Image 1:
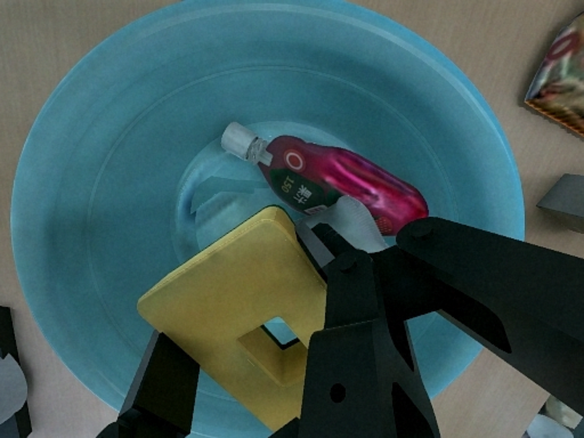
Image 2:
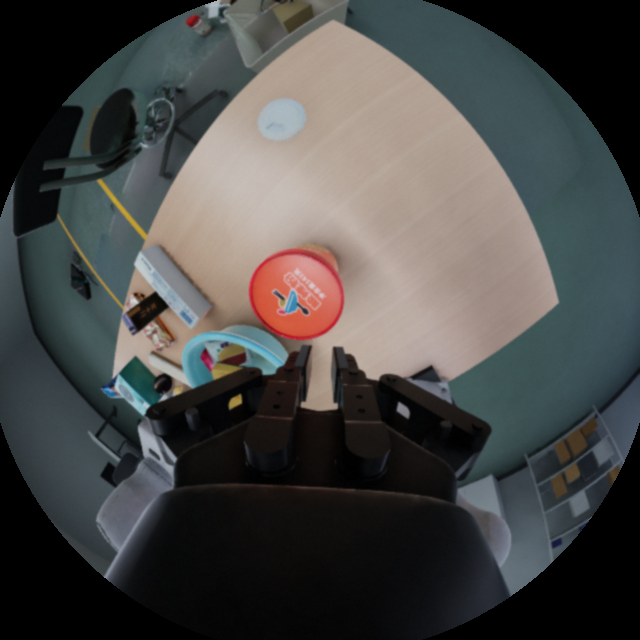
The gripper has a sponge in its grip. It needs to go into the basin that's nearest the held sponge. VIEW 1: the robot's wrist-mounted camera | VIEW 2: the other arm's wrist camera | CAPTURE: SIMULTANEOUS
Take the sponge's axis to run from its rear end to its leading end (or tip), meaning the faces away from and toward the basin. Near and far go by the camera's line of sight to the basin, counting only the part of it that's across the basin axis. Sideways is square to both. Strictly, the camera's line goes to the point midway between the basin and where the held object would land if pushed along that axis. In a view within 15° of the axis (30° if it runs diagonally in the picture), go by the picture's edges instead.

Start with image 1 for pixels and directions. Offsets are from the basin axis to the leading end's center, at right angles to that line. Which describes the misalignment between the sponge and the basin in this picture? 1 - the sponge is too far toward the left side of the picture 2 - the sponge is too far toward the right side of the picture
2
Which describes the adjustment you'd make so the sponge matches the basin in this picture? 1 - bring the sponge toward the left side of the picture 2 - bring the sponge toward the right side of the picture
1
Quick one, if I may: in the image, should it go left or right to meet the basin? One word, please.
left
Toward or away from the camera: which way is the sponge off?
Away from the camera
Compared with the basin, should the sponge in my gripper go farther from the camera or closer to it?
It should go closer to the camera.
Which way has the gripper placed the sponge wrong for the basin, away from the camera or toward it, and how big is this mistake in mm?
Away from the camera, 10.7 mm.
